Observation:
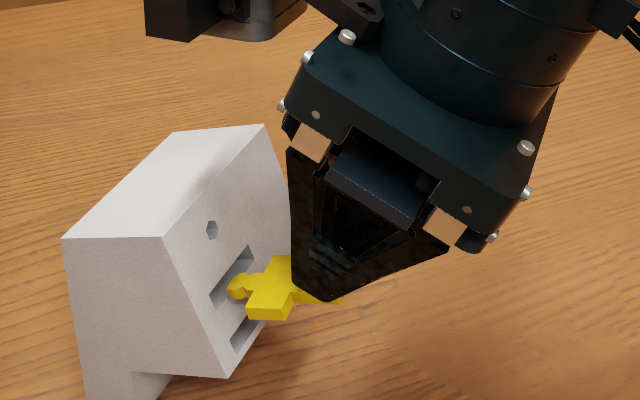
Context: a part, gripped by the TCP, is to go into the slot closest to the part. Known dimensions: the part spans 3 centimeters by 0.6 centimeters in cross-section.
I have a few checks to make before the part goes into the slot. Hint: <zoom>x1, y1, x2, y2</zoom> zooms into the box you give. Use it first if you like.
<zoom>120, 190, 310, 380</zoom>
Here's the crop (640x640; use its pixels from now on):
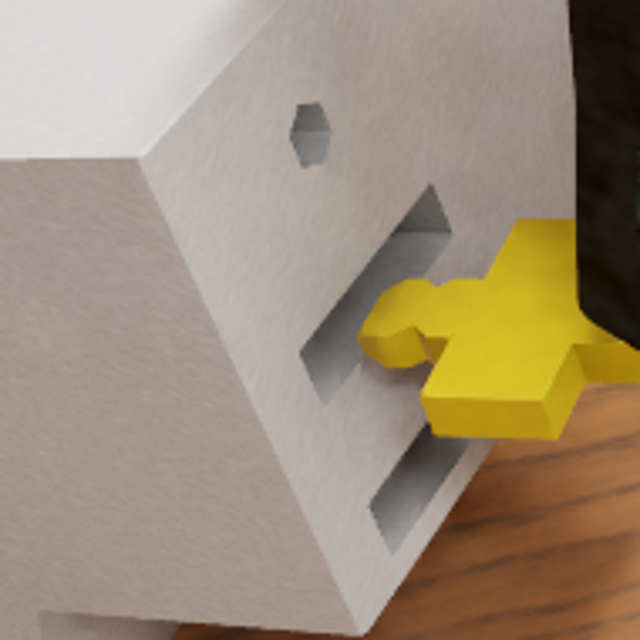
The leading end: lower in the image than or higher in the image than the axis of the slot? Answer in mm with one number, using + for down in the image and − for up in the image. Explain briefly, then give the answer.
Leading end at [371, 322], slot at [379, 291]
Gap along the axis ≈ 3.1 mm
Pushed straight in, it lands at [349, 322]
Its miss has a component of 30.5 px down in the image
Scale that way ≈ 8.85 px/mm
Offset = 30.5 / 8.85 = 3.4 mm
Final answer: 3.4
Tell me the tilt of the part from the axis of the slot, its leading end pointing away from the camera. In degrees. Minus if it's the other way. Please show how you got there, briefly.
Leading end at [371, 322]
20 mm back along its center line: [531, 325]
If it were straight, that would be at [521, 324]
The difference has a component of 10.6 px away from the camera
At about 4.94 px/mm, that's 10.6 / 4.94 = 2.1 mm
Its rear end leans asin(2.1 / 20) = 6° that way, so its leading end points toward the camera
Final answer: -6
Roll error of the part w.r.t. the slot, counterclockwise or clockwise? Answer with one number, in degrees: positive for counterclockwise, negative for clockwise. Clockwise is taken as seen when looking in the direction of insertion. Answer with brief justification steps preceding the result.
Across its leading end, its midline runs from [366, 310] to [376, 334]
Matched to the slot, that would run from [366, 309] to [376, 335]
So it's rolled about 2° counterclockwise
Final answer: 2
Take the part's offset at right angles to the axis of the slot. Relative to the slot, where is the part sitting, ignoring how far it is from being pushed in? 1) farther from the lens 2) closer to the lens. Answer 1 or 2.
2
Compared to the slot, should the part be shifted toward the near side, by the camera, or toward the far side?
Toward the far side, 5.7 mm.
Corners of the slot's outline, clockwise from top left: [431, 181], [454, 236], [324, 409], [298, 352]
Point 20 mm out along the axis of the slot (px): [526, 293]
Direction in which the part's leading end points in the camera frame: [-0.92, 0.02, 0.40]
